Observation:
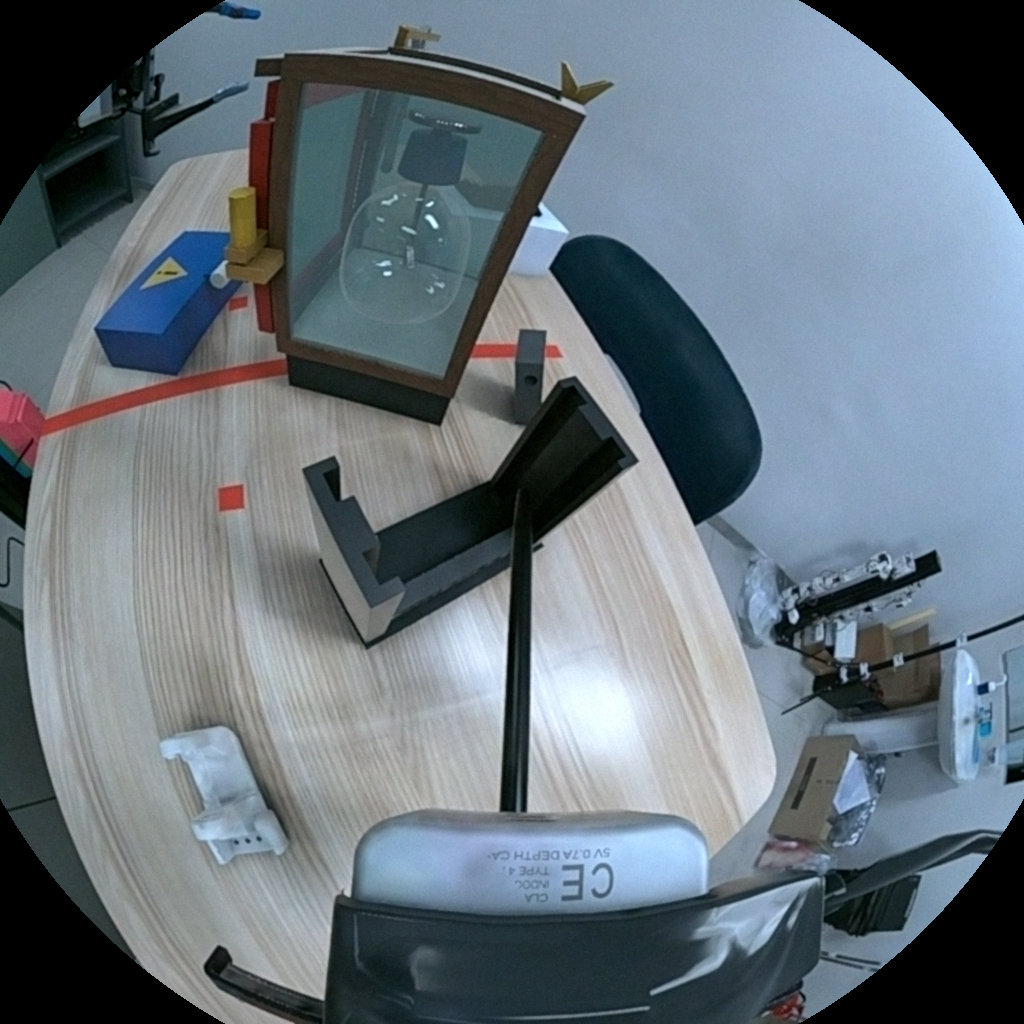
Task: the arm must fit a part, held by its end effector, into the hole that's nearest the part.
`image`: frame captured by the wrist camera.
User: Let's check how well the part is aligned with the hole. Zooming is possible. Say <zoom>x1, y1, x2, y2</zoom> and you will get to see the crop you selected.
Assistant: <zoom>390, 300, 680, 590</zoom>
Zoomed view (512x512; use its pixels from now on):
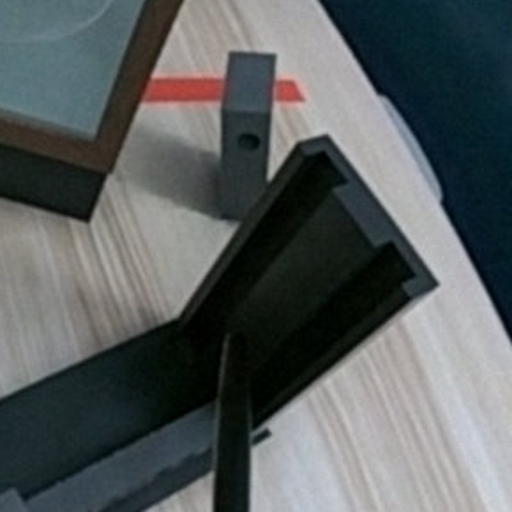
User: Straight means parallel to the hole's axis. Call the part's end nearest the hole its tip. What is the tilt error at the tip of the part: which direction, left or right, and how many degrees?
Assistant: Left, 3°
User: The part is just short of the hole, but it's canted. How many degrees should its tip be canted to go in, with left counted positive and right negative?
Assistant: -3°
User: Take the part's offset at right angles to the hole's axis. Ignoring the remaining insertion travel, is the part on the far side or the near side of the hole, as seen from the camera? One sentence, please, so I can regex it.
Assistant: It is on the near side.
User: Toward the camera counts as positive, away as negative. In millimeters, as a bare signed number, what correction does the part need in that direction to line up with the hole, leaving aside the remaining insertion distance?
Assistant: -6.1
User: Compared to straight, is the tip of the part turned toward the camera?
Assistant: No
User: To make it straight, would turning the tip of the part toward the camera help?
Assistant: Yes
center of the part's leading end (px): [236, 335]
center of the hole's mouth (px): [248, 142]
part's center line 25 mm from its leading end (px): [234, 391]
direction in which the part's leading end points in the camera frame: [0.04, -0.76, 0.65]
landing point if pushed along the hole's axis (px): [256, 133]
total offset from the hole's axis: 6.9 mm
